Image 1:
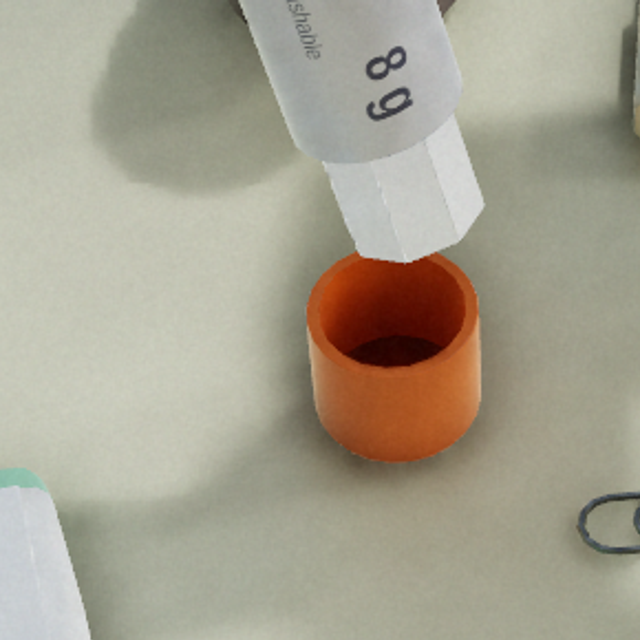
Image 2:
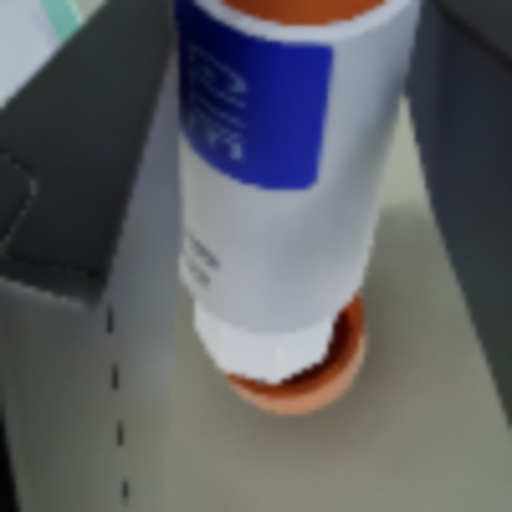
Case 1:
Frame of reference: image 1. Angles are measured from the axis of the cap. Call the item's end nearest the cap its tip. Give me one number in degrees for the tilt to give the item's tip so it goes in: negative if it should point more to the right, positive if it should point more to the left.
+13°

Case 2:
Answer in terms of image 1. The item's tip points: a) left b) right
b

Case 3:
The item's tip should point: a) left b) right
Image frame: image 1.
a

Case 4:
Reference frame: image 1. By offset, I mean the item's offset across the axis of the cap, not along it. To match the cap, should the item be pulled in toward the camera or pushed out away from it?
Pushed out

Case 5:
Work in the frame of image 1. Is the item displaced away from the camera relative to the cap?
No

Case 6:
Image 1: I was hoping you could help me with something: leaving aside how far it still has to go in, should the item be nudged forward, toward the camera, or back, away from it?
back

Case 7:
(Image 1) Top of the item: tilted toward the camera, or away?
Away

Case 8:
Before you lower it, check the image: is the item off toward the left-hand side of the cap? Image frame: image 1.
No

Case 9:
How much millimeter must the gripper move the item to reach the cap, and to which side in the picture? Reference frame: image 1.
3 mm to the left
